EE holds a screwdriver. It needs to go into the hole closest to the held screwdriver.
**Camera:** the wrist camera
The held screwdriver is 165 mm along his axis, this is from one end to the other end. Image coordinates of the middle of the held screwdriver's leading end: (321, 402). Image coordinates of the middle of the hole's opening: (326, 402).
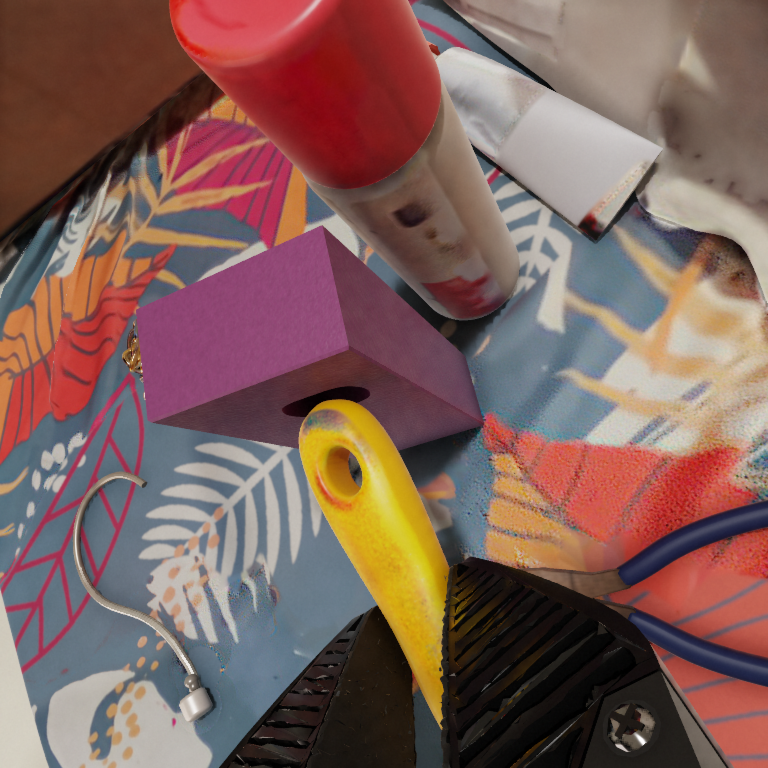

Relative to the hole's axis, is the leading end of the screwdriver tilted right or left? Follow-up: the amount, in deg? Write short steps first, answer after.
Leading end at (321, 402)
30 mm back along its center line: (385, 531)
If it were straight, that would be at (349, 544)
The difference has a component of 38.3 px right
At about 5.03 px/mm, that's 38.3 / 5.03 = 7.6 mm
Its back end leans asin(7.6 / 30) = 15° that way, so its leading end points left
So: 15° left
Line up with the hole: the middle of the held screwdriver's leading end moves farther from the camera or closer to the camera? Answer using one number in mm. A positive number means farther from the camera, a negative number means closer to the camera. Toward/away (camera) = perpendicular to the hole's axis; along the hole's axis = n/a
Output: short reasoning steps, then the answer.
Leading end at (321, 402), hole at (326, 402)
Gap along the axis ≈ 2.8 mm
Pushed straight in, it lands at (318, 390)
Its miss has a component of 13.2 px closer to the camera
Scale that way ≈ 1.3 px/mm
Offset = 13.2 / 1.3 = 10.2 mm
So: 10.2
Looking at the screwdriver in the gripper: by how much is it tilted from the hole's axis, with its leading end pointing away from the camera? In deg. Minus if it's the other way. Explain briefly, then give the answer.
If it were straight, the screwdriver would be seen about 74° from end-on
It's seen about 73° from end-on
Its back end leans 74 - 73 = 1° closer to the camera, so its leading end points farther from the camera
So: 1
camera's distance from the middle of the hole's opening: 13.6 cm
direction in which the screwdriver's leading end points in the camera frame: [-0.46, -0.85, 0.26]
